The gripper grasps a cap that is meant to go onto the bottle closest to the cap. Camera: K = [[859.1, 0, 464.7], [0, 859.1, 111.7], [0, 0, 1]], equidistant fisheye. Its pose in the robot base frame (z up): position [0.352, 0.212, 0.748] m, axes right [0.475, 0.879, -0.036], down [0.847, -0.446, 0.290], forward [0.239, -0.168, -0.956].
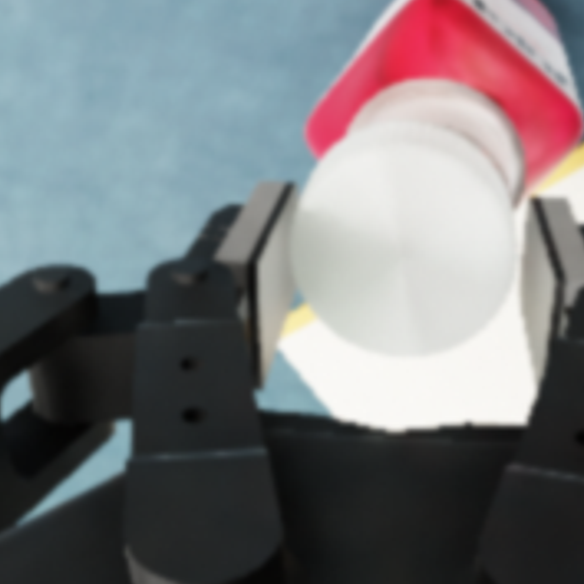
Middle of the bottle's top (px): [425, 205]
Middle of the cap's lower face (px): [407, 223]
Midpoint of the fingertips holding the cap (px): [409, 249]
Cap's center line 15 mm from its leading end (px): [404, 251]
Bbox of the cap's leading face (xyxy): [302, 119, 512, 319]
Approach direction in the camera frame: [0.04, -0.29, 0.96]
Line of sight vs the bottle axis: 24°
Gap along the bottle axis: 4.8 mm
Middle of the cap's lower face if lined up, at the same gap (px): [423, 215]
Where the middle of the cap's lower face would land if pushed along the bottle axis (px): [409, 213]
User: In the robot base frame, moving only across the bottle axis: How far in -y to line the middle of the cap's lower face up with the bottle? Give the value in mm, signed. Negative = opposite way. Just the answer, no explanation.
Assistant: -3.5
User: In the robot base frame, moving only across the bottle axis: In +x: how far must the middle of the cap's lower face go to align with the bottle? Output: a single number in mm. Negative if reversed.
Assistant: -0.1
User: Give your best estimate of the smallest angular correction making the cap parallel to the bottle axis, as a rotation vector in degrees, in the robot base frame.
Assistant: [6, 3, 0]
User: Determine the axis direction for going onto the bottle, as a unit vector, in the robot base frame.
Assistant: [0.00, 0.00, -1.00]
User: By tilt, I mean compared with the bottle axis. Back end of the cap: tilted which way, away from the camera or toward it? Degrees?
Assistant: Toward the camera, 6°
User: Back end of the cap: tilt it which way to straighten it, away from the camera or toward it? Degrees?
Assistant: Away from the camera, 6°
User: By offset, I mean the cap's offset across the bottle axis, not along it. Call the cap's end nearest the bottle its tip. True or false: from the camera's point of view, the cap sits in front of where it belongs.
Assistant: False
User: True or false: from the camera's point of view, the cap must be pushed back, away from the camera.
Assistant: False
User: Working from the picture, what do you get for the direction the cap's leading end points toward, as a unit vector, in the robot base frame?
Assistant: [0.05, -0.10, -0.99]
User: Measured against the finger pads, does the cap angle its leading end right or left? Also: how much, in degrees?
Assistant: 0°
